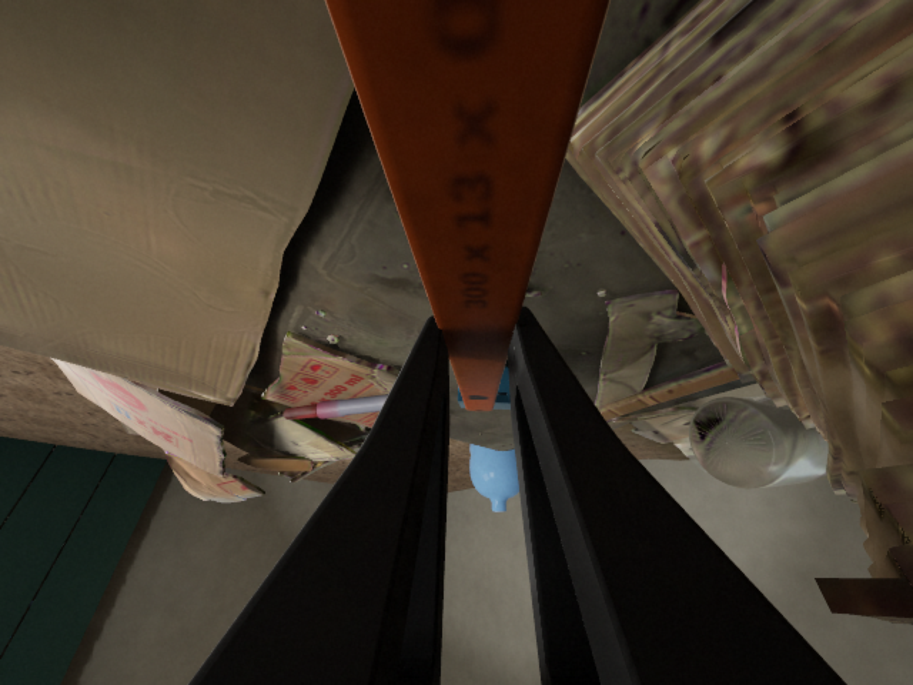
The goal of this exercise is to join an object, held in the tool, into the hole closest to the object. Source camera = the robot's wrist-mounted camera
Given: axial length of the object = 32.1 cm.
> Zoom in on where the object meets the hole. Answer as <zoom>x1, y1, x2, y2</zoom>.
<zoom>390, 370, 540, 520</zoom>
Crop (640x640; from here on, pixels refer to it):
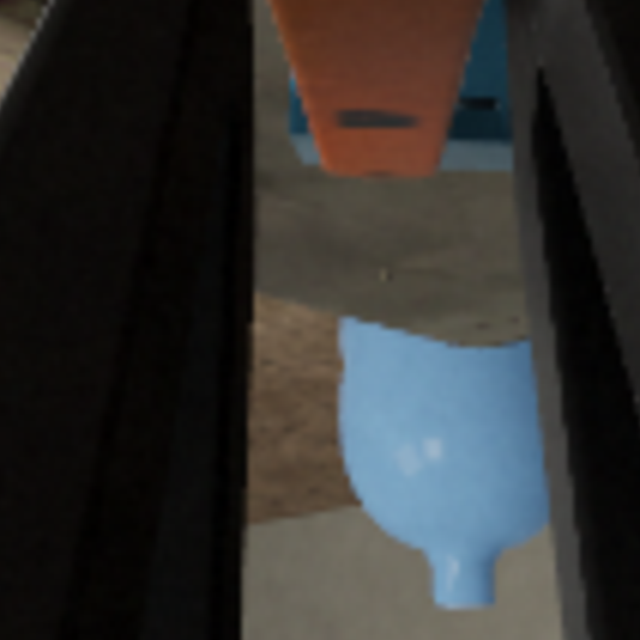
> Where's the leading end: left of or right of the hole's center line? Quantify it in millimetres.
8.8 mm left
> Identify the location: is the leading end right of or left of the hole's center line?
left
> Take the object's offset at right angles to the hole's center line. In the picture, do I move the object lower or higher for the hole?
Move it higher in the picture.
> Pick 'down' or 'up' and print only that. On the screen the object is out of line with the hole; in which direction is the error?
down
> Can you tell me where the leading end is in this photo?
(380, 175)
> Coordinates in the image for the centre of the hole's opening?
(443, 102)
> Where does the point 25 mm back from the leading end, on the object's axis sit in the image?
(379, 151)
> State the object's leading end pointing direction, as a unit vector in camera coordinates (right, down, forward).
[0.07, 0.31, 0.95]
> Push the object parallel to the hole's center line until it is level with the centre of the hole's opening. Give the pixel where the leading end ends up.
(380, 176)
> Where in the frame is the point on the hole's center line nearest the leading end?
(444, 100)
